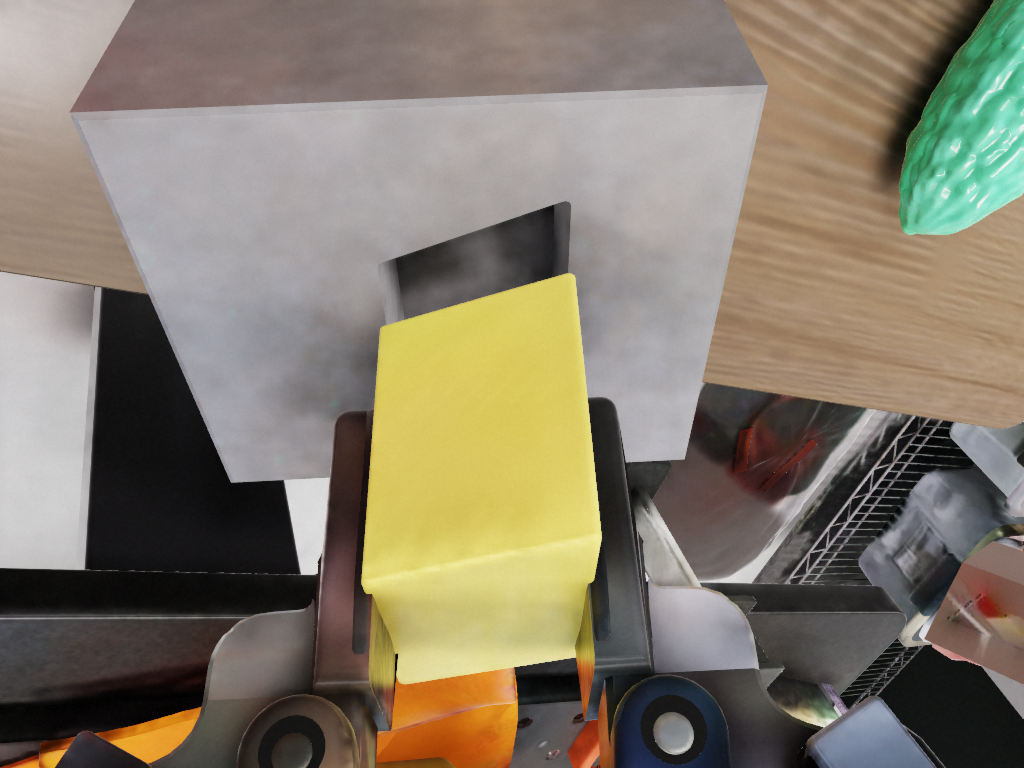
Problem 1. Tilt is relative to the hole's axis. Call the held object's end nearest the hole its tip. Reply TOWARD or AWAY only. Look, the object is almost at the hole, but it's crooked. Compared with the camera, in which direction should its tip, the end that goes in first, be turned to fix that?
AWAY
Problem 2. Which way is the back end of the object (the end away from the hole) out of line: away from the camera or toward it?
Away from the camera
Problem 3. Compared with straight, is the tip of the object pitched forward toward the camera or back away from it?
The tip is pitched forward toward the camera.
